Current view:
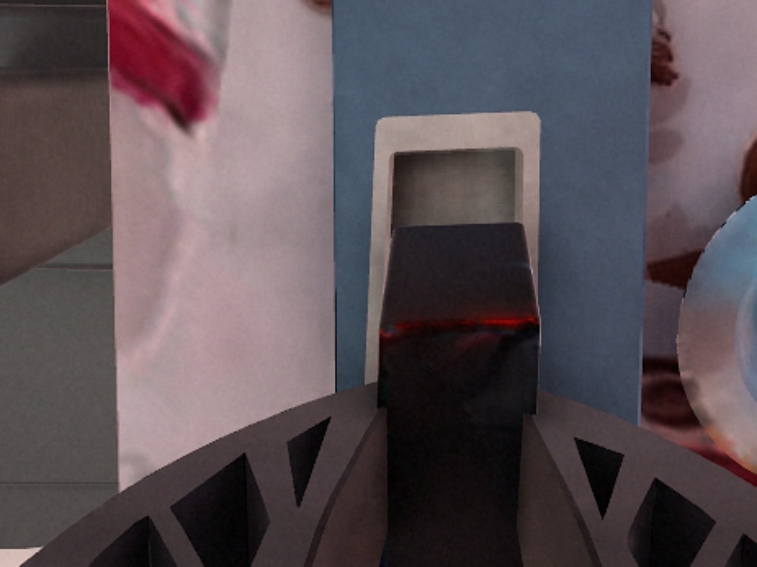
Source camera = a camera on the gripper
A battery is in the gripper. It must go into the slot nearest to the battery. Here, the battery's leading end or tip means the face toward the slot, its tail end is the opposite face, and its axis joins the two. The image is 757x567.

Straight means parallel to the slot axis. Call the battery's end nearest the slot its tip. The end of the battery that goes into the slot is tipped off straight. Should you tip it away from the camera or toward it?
away

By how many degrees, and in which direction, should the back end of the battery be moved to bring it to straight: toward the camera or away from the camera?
14.0°, toward the camera

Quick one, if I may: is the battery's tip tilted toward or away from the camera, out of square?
Toward

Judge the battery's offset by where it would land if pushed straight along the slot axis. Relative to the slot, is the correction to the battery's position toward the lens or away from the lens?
Toward the lens
